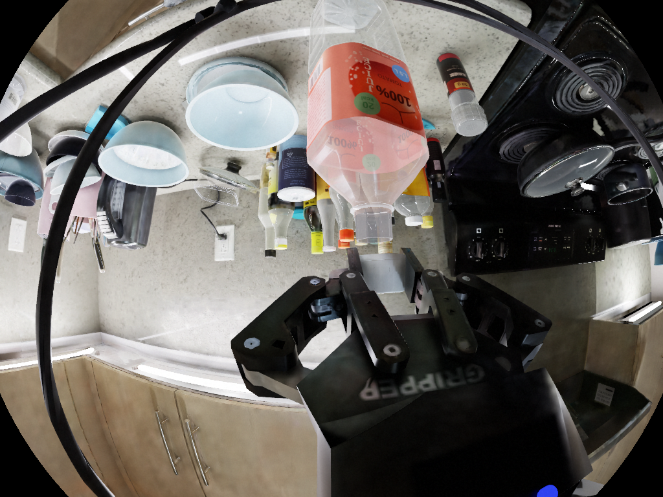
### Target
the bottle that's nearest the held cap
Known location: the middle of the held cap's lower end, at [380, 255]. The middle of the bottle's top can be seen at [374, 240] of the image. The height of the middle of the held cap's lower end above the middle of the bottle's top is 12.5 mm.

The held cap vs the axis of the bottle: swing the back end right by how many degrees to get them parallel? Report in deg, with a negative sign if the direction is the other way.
0

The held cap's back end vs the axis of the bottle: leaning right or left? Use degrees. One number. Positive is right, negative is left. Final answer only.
0

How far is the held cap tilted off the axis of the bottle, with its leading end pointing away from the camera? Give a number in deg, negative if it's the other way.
0

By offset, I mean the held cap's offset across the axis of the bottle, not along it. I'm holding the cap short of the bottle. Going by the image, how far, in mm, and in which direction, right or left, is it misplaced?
3.8 mm, right

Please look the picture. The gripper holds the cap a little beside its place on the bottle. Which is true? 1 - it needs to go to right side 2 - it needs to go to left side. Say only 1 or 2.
2

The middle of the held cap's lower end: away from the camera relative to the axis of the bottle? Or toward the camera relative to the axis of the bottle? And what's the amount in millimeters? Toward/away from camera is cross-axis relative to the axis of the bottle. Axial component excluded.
Can't tell exactly from this view: somewhere between 22.0 mm toward and 2.0 mm toward. I'd look again from closer, or from another side.

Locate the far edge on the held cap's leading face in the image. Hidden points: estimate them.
[380, 258]

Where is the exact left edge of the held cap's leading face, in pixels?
[355, 256]

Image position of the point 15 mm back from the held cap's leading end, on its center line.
[381, 279]

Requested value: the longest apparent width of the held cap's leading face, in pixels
50

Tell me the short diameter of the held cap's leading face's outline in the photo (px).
5

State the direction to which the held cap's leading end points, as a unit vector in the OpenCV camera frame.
[-0.02, -0.99, 0.13]

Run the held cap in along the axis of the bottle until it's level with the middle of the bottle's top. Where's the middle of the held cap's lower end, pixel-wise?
[379, 236]
